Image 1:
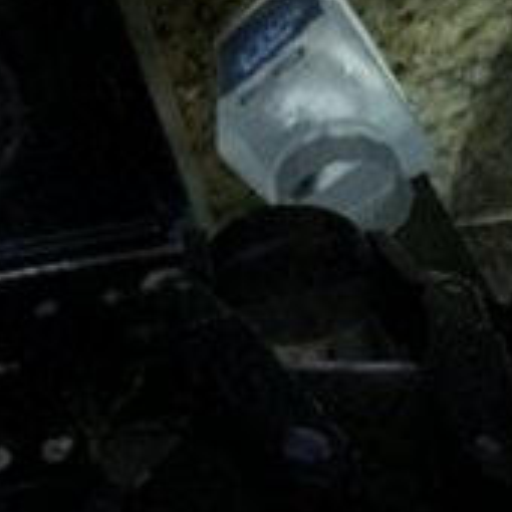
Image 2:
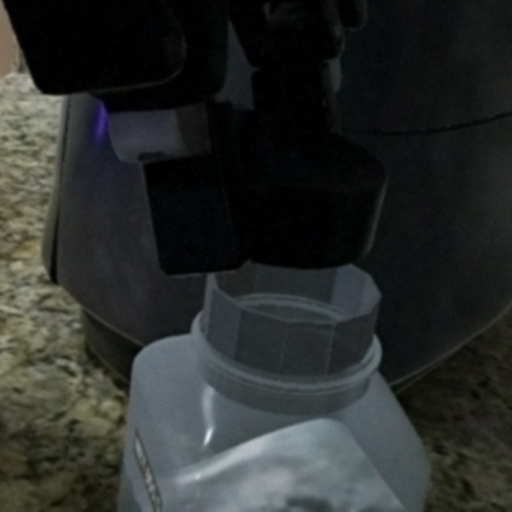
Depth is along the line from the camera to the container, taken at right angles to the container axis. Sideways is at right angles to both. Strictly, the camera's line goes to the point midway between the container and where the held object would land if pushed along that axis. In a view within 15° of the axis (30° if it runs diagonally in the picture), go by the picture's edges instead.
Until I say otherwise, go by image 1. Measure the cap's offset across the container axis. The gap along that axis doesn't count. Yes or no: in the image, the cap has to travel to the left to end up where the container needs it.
No
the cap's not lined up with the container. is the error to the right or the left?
to the left
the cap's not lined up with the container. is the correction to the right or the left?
to the right
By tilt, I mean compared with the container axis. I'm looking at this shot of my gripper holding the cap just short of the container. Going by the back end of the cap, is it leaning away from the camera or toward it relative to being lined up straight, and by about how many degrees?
Away from the camera, 5°
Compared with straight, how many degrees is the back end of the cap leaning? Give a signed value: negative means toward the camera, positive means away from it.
+5°
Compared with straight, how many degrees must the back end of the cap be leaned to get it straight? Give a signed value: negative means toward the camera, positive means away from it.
-5°
